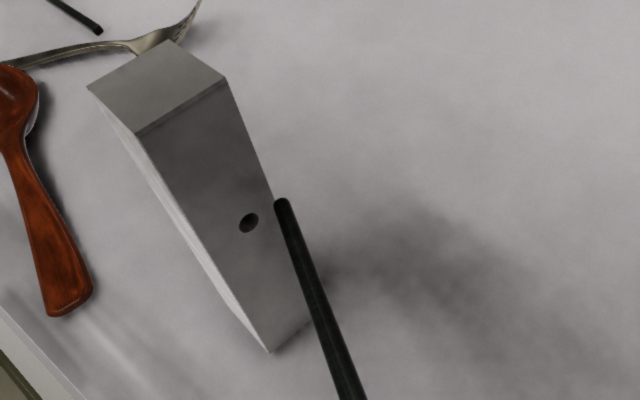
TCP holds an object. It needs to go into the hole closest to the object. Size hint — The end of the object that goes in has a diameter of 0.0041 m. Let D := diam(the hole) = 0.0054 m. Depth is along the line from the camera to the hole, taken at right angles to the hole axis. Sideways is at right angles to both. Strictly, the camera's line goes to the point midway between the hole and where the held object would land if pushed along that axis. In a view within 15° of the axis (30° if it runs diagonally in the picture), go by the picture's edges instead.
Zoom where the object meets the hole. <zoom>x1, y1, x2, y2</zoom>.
<zoom>200, 100, 390, 290</zoom>
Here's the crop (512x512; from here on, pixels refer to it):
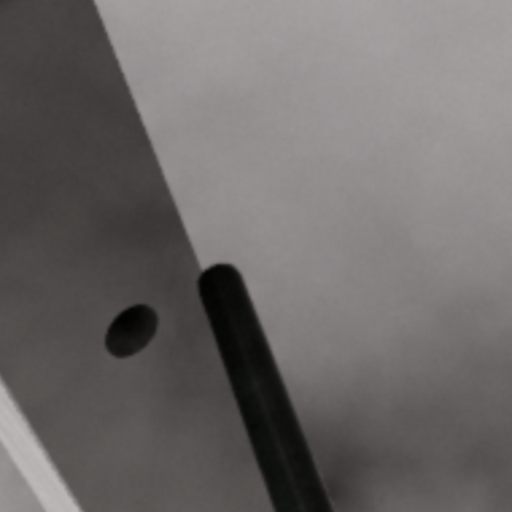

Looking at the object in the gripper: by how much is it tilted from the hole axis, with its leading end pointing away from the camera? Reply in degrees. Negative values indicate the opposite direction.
7

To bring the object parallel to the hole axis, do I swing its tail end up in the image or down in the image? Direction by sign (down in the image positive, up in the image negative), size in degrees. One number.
-21
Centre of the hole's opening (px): (131, 331)
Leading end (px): (216, 274)
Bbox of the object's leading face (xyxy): [194, 257, 239, 291]
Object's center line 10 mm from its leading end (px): (248, 358)
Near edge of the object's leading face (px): (205, 261)
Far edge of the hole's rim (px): (147, 344)
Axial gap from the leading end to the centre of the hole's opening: 4.1 mm
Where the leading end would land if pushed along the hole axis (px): (189, 250)
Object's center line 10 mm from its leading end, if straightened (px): (289, 335)
